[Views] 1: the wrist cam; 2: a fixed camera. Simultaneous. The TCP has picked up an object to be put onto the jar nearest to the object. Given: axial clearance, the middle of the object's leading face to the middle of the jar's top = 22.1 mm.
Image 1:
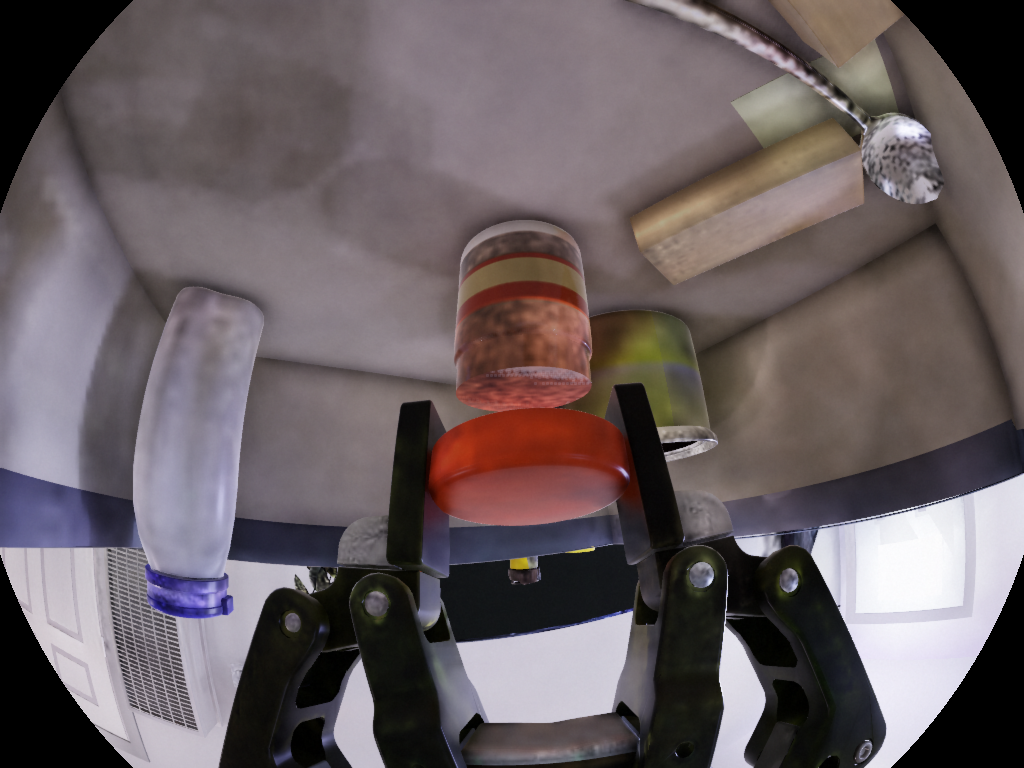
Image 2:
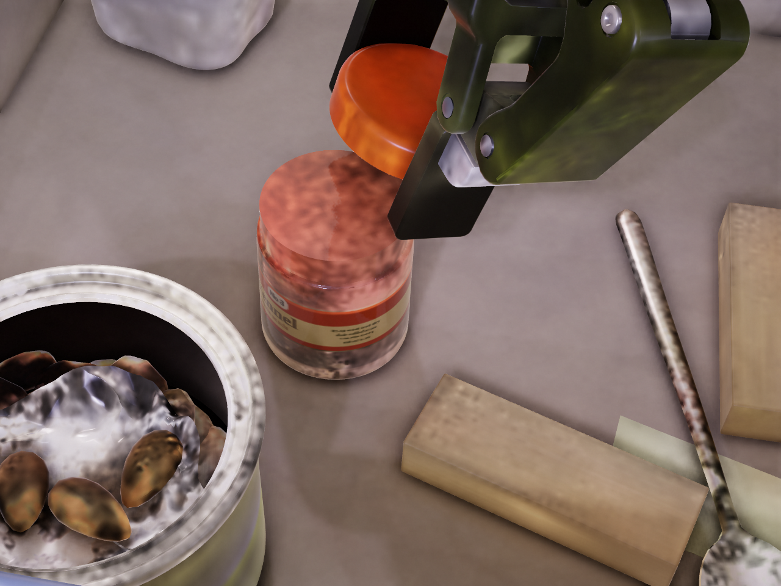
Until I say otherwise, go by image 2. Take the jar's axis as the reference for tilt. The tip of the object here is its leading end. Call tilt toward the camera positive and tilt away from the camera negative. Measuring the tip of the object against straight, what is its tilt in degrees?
+5°
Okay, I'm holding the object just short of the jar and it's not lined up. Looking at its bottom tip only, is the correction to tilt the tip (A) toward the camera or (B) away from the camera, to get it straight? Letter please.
B
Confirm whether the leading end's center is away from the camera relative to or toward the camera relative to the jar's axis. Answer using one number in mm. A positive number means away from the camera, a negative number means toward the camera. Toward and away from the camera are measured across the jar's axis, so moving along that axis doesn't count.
7
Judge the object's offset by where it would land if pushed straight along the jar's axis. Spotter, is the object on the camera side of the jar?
No
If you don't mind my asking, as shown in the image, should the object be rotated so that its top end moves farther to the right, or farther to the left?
Its top end should move 15° farther to the left.
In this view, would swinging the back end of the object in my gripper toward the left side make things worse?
No
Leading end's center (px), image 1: [528, 458]
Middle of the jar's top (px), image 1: [523, 393]
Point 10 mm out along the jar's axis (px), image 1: [525, 426]
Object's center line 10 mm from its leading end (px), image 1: [531, 500]
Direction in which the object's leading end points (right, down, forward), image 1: [-0.04, -0.81, 0.59]
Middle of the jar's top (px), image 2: [335, 203]
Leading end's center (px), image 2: [411, 127]
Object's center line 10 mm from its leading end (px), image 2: [424, 97]
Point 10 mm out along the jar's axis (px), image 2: [336, 176]
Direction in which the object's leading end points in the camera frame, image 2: [-0.30, 0.66, 0.69]
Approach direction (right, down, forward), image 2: [-0.04, 0.63, 0.78]
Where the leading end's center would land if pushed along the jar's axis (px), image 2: [407, 187]
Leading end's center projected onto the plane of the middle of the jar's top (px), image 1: [522, 366]
